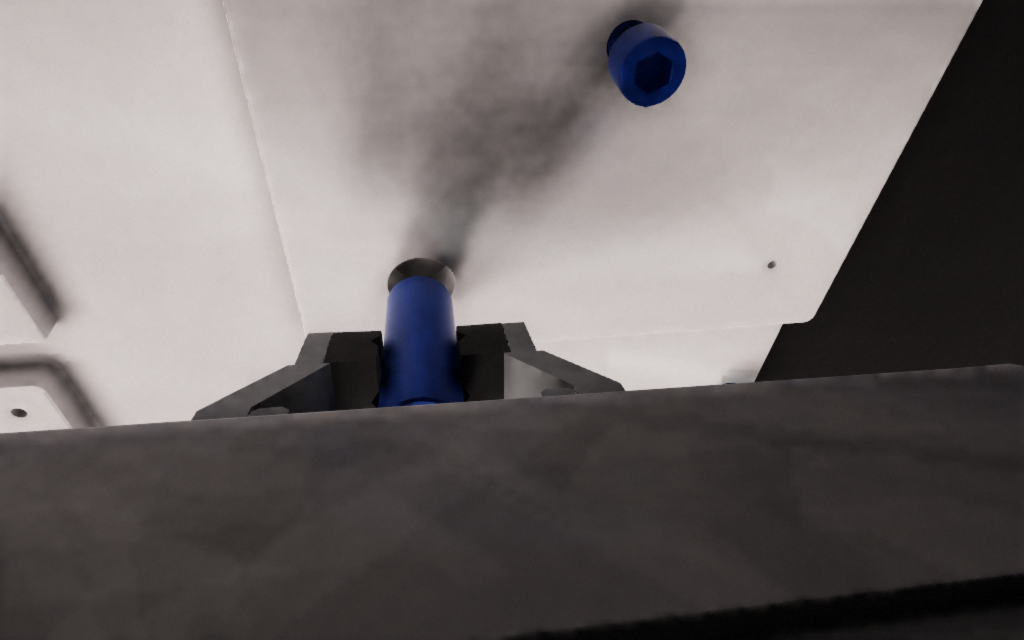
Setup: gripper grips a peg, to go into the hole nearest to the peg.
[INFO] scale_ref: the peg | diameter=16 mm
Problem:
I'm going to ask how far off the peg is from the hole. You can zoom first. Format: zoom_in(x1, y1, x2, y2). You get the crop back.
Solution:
zoom_in(230, 200, 560, 530)
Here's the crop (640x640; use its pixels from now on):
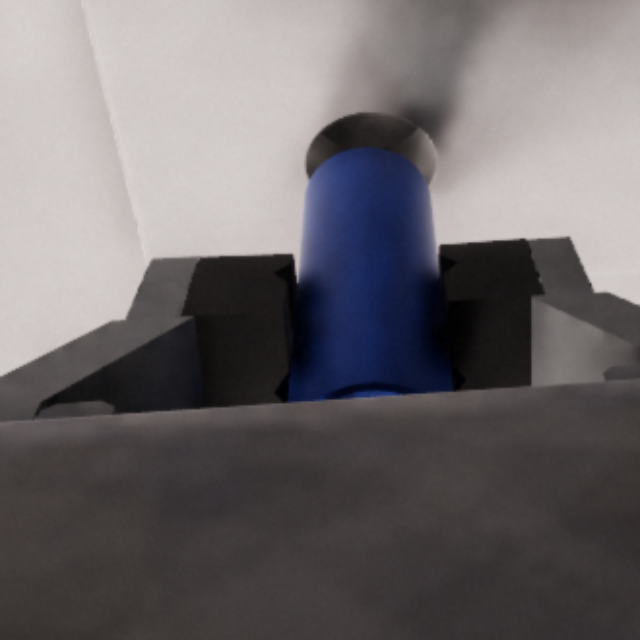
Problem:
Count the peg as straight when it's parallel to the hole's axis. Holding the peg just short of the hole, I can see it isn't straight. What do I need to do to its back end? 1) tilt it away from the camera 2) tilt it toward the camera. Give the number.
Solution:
1
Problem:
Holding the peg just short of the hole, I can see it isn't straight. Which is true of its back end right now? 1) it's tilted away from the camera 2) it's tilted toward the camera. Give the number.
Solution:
2
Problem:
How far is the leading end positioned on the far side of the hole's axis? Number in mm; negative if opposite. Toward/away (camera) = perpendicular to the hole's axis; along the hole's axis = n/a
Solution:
1.5
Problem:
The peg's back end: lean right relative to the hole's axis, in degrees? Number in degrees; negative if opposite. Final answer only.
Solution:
-1
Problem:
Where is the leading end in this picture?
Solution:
(368, 201)
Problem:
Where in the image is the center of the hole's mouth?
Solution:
(371, 164)
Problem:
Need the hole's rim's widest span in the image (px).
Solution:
130
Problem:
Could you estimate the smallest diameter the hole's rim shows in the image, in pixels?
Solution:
99
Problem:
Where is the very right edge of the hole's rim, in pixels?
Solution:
(436, 161)
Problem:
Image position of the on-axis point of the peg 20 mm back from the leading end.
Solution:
(369, 285)
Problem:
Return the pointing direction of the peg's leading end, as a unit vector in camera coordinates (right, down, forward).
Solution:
[-0.14, -0.50, 0.85]
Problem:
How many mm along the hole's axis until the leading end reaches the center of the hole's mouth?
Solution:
5.6 mm
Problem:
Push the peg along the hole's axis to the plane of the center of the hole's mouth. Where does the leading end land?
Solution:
(366, 173)
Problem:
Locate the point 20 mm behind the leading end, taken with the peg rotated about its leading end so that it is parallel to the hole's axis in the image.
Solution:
(375, 315)
